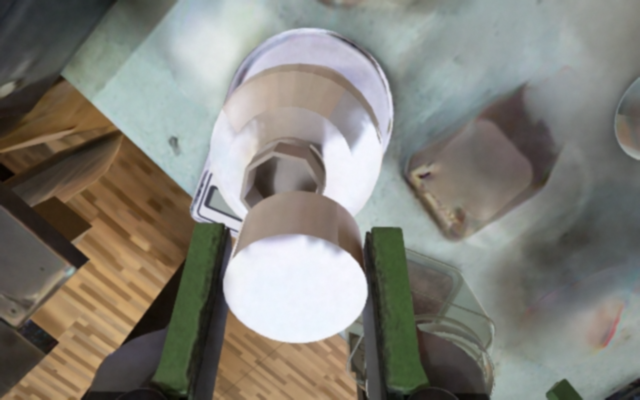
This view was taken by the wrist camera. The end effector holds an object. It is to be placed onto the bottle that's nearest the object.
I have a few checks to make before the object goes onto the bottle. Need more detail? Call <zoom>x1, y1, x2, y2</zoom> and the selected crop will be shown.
<zoom>200, 90, 450, 340</zoom>
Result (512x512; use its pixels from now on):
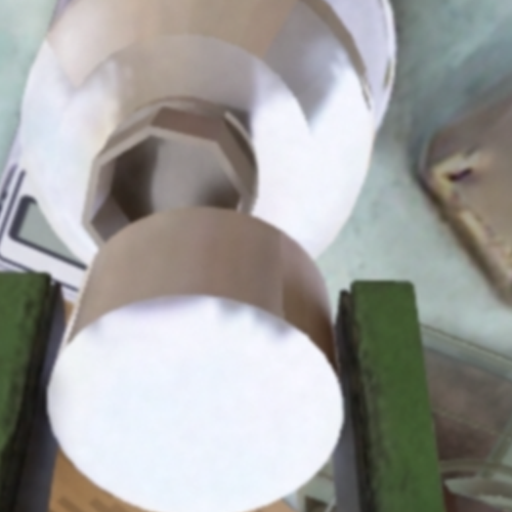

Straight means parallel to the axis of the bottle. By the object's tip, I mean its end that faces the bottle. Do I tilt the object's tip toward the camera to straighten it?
No.

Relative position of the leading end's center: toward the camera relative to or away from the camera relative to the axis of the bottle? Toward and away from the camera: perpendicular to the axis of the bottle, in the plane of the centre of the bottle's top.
Away

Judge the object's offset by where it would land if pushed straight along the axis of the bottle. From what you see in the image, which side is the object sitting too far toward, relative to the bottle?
The right

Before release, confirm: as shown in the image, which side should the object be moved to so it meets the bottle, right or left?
Left

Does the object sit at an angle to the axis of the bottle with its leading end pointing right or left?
Left

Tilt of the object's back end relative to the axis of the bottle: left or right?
Right

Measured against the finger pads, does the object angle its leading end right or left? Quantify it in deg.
1.3° right
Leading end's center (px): [204, 316]
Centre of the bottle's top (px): [166, 211]
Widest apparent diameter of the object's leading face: 253 px
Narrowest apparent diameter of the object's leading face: 202 px
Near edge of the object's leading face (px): [237, 210]
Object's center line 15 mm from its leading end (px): [197, 394]
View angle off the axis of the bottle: 19.0°
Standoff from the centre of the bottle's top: 25.8 mm
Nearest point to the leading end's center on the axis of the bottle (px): [143, 272]
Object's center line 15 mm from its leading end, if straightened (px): [195, 372]
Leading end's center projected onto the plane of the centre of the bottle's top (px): [216, 247]
